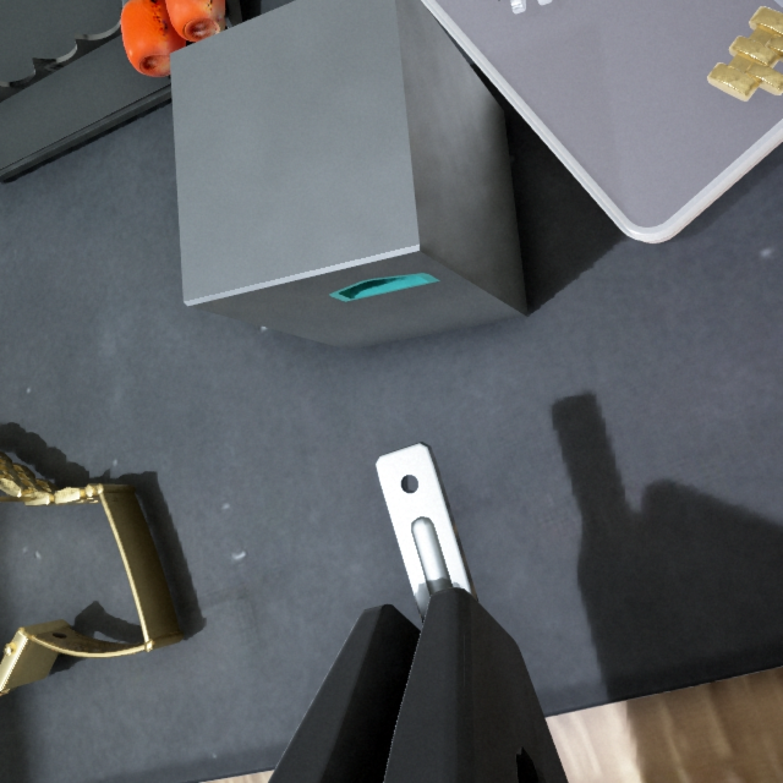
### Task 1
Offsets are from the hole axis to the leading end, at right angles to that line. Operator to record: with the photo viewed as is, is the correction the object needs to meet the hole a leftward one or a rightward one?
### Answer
Leftward
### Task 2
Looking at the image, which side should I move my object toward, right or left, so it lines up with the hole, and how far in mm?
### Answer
Left, 1 mm
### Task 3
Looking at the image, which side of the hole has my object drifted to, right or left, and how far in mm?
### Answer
Right, 1 mm
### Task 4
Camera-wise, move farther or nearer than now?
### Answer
Farther
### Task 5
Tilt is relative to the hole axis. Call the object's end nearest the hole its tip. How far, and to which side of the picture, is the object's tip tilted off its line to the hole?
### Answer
11° to the left
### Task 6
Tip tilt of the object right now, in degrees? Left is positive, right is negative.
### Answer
+11°
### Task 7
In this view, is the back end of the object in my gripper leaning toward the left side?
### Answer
No
